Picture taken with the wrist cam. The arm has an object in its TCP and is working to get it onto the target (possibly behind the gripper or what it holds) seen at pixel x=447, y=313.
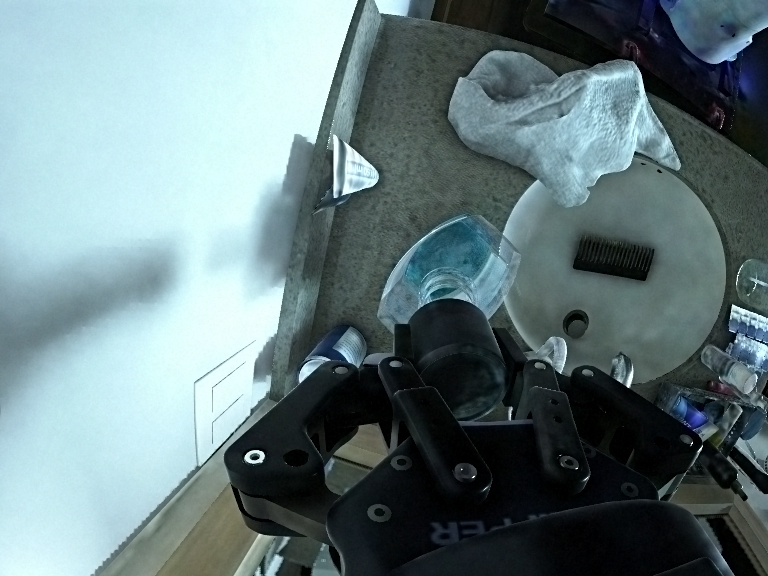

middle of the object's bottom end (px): (447, 336)
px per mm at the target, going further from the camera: 1.6
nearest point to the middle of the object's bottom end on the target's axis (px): (447, 335)
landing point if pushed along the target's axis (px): (448, 313)
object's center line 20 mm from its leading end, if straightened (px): (447, 351)

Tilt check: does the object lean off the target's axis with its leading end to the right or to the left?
left

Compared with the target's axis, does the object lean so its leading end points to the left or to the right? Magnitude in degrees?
left, 8°

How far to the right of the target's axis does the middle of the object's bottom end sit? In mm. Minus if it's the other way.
0.1

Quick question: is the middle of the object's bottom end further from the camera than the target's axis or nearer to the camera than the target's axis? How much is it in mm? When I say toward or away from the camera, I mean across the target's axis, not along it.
further, 0.2 mm

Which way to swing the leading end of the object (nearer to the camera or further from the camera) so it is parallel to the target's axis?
further

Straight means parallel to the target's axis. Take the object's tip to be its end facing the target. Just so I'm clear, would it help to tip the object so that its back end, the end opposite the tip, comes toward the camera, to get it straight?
Yes
